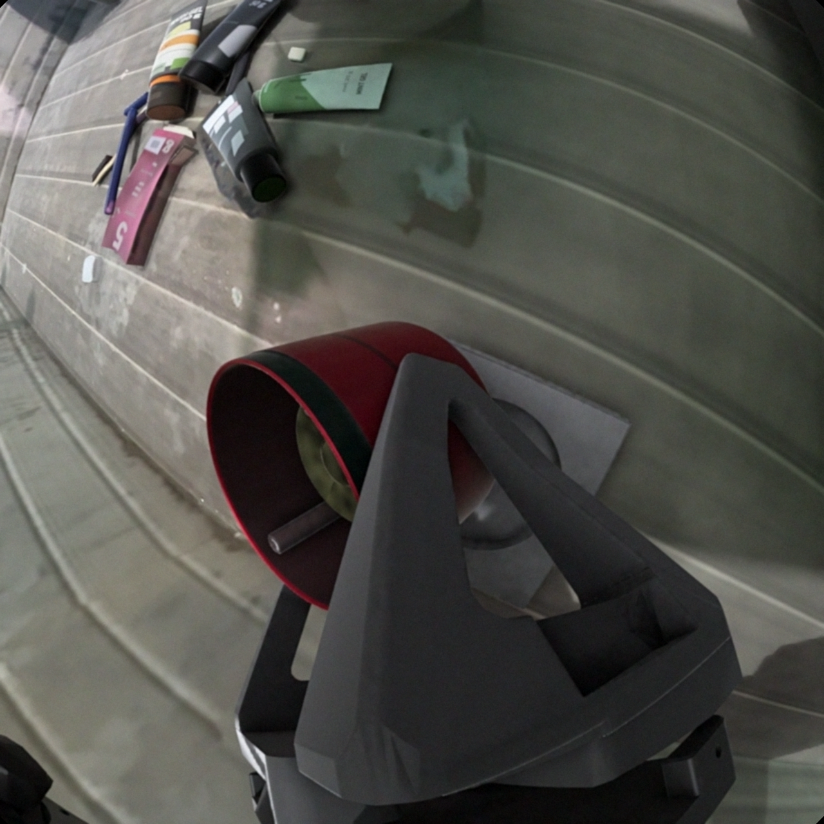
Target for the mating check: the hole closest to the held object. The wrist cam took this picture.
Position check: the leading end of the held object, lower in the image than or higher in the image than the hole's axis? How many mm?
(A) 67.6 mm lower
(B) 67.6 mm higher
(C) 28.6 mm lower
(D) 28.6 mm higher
D

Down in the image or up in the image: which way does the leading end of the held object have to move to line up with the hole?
Down

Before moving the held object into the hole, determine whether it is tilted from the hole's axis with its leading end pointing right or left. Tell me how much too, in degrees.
Right, 19°

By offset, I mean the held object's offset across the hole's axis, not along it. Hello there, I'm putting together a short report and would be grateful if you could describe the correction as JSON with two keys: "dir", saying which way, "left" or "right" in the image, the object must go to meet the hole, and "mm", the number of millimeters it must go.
{"dir": "right", "mm": 17.3}

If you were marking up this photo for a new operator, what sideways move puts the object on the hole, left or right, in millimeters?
Right, 17.3 mm

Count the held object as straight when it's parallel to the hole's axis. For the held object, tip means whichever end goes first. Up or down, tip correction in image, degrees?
Down 10°
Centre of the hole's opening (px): [479, 478]
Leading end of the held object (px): [406, 426]
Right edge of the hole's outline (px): [561, 484]
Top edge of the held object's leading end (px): [393, 320]
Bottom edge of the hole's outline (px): [475, 549]
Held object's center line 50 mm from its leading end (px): [273, 496]
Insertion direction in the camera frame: [0.33, -0.15, 0.93]
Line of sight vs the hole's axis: 21°
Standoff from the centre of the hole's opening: 40.8 mm
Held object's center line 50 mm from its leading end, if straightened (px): [321, 473]
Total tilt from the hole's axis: 21°
